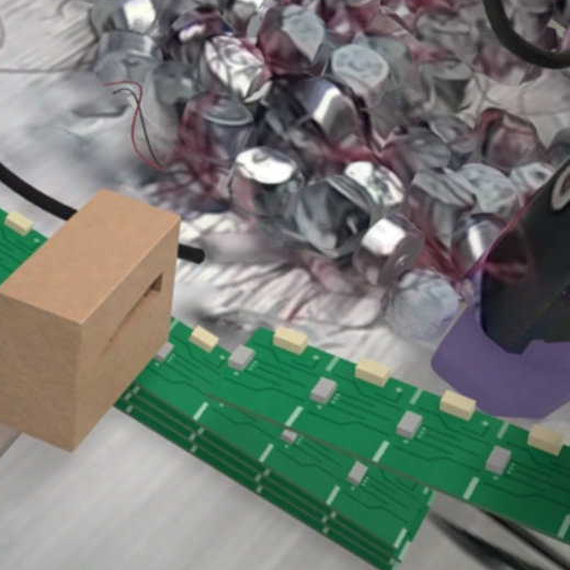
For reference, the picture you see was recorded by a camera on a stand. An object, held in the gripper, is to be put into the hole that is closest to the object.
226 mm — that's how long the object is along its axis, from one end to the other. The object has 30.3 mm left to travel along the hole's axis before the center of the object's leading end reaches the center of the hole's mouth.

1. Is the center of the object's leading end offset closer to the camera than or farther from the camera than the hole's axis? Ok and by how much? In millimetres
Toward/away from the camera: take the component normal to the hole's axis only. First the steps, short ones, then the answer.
Leading end at (233, 357), hole at (131, 315)
Gap along the axis ≈ 30.3 mm
Pushed straight in, it lands at (125, 316)
Its miss has a component of 5.5 px closer to the camera
Scale that way ≈ 1.31 px/mm
Offset = 5.5 / 1.31 = 4.2 mm
Final answer: closer, 4.2 mm

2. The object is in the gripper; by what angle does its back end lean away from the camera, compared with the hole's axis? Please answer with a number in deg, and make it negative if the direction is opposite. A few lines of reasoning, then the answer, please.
If it were straight, the object would be seen about 74° from end-on
It's seen about 73° from end-on
Its back end leans 74 - 73 = 1° closer to the camera, so its leading end points farther from the camera
Final answer: -1

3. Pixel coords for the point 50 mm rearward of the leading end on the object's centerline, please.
(419, 430)

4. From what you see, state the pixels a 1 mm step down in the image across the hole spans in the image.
3.9

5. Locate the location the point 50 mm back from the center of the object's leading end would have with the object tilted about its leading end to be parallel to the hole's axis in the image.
(421, 428)
